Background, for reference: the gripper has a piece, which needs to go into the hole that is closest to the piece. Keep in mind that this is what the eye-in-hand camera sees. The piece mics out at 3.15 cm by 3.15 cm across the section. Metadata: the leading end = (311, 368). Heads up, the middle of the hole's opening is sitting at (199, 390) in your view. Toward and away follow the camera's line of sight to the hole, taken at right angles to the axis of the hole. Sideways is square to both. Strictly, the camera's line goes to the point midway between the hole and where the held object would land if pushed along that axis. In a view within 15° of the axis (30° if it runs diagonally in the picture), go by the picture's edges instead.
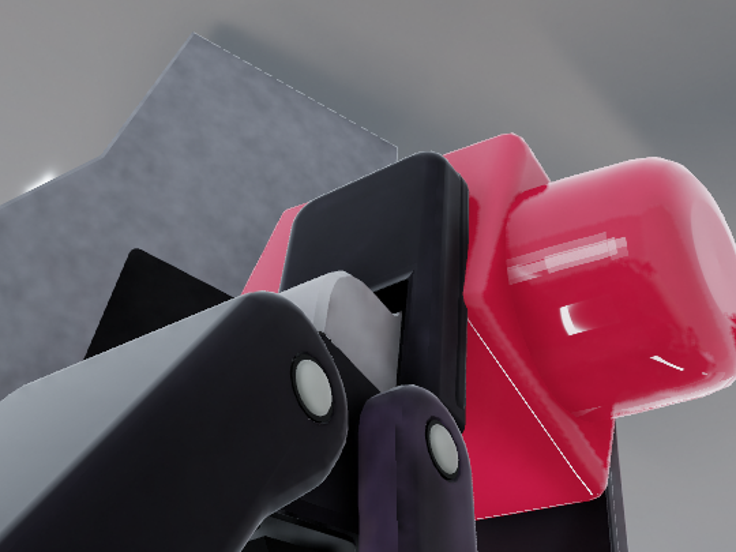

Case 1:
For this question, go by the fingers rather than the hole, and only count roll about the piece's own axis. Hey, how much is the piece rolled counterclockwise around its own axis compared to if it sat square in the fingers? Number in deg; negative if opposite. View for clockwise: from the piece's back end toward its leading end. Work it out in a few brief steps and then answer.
Across its leading end, its midline runs from (245, 282) to (372, 449)
Square in the fingers, that would run from (240, 295) to (376, 435)
So it's rolled about 8° clockwise
So: -8

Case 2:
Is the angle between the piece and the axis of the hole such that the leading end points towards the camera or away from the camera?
Towards

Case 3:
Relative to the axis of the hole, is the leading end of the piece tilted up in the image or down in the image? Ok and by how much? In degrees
Up, 22°

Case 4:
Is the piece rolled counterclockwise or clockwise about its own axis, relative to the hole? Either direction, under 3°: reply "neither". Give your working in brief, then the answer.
Across its leading end, its midline runs from (245, 282) to (372, 449)
Matched to the hole, that would run from (239, 297) to (376, 433)
So it's rolled about 9° clockwise
So: Clockwise

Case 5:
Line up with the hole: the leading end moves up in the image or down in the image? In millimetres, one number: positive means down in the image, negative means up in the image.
-8.5

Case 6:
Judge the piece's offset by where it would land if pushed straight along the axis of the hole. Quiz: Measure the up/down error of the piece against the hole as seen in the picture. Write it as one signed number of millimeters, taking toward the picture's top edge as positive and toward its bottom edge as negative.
-8.5 mm

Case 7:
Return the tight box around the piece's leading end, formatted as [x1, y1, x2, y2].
[198, 206, 400, 548]

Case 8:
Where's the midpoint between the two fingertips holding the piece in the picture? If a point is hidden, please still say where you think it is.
(457, 277)

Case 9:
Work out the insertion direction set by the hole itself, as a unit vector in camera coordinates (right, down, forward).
[-0.50, 0.61, 0.61]

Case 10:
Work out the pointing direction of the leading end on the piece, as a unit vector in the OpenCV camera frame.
[-0.81, 0.35, 0.48]

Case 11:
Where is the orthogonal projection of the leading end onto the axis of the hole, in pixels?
(269, 319)

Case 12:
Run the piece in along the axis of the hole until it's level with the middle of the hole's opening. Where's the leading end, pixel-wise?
(237, 435)
